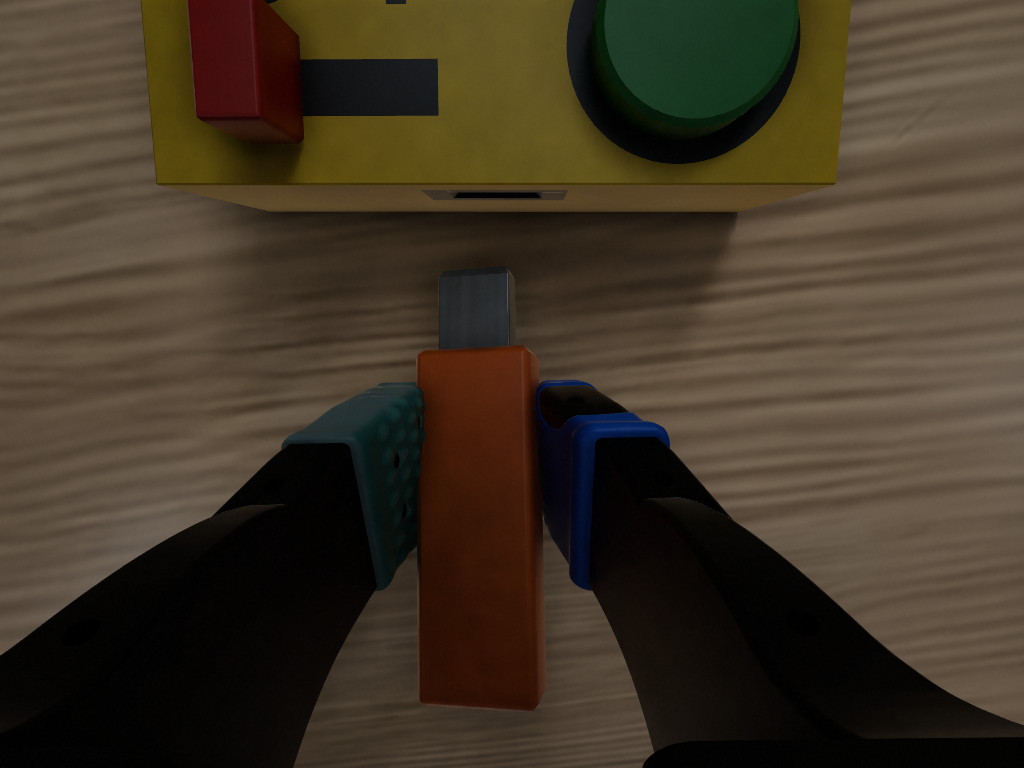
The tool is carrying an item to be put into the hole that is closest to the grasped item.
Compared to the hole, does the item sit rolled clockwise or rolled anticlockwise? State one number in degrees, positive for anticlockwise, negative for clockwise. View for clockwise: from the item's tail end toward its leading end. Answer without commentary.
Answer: +11
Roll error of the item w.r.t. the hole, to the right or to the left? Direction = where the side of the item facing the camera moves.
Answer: left
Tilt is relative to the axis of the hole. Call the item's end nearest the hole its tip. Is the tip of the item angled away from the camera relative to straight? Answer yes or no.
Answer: yes
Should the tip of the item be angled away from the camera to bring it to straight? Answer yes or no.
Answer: no
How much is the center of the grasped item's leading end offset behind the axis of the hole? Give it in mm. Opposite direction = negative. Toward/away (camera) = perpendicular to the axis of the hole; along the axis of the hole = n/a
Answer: -1.4
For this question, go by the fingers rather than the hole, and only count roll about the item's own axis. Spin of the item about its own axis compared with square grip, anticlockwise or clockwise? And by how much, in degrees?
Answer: 11° anticlockwise
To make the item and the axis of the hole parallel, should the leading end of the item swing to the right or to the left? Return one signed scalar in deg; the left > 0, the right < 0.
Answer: -1
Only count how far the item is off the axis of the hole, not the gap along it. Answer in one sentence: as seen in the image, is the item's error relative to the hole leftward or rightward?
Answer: Its error is leftward.
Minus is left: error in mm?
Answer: -3.5 mm
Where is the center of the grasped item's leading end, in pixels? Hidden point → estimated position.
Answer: [476, 271]
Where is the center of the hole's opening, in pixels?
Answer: [496, 195]
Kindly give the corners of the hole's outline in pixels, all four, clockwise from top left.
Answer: [451, 192], [538, 192], [538, 197], [456, 197]
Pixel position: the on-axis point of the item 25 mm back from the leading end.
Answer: [478, 414]
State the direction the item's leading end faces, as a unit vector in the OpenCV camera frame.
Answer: [-0.02, -1.00, 0.10]
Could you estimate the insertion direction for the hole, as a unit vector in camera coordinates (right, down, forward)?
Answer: [0.00, -0.99, -0.17]
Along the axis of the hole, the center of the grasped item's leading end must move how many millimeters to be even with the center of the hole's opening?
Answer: 13.0 mm
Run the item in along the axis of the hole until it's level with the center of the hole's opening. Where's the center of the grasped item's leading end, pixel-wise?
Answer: [476, 194]
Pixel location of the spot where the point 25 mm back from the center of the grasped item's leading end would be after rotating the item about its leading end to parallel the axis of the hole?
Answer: [477, 411]
